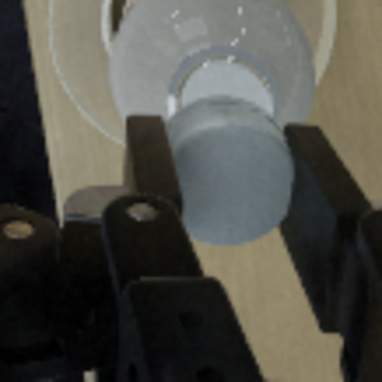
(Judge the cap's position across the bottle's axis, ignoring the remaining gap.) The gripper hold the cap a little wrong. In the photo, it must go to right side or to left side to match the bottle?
Right side

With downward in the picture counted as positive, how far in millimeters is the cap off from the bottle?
+2 mm

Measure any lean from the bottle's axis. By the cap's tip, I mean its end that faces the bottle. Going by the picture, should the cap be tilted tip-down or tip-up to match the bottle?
tip-down

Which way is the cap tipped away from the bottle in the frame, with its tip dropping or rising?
rising

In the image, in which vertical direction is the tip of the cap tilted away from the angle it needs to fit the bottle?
Up
